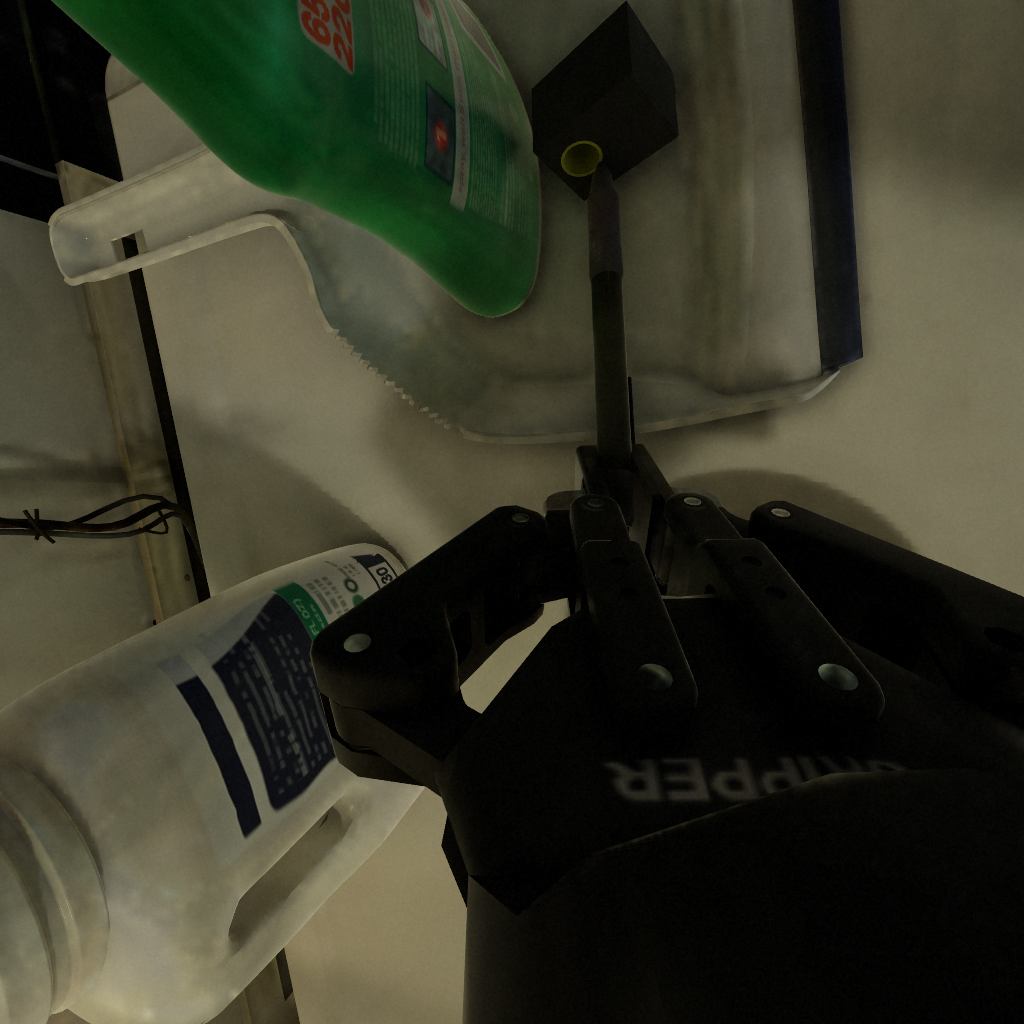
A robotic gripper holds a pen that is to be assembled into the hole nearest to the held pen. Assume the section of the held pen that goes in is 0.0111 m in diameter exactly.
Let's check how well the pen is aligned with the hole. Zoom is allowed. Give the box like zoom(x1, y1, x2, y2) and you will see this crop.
zoom(530, 130, 670, 270)
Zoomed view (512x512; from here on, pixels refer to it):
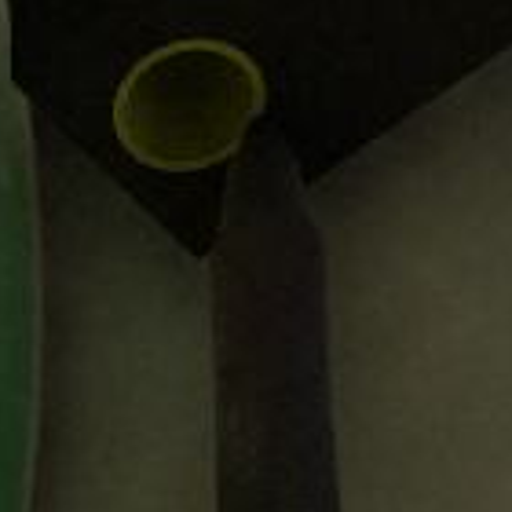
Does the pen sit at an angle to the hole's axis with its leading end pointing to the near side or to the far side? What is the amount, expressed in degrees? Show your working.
Leading end at [260, 126]
30 mm back along its center line: [272, 386]
If it were straight, that would be at [276, 394]
The difference has a component of 8.2 px to the near side
At about 7.76 px/mm, that's 8.2 / 7.76 = 1.1 mm
Its tail end leans asin(1.1 / 30) = 2° that way, so its leading end points to the far side
So: 2° to the far side
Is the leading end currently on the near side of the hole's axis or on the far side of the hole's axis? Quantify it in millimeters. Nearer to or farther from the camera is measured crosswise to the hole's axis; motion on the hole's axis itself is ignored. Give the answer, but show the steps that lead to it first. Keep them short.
Leading end at [260, 126], hole at [188, 107]
Gap along the axis ≈ 1.8 mm
Pushed straight in, it lands at [259, 110]
Its miss has a component of 15.2 px to the far side
Scale that way ≈ 8.91 px/mm
Offset = 15.2 / 8.91 = 1.7 mm
So: 1.7 mm to the far side
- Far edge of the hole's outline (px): [192, 161]
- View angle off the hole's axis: 44°
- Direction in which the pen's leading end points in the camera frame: [0.01, -0.97, 0.26]
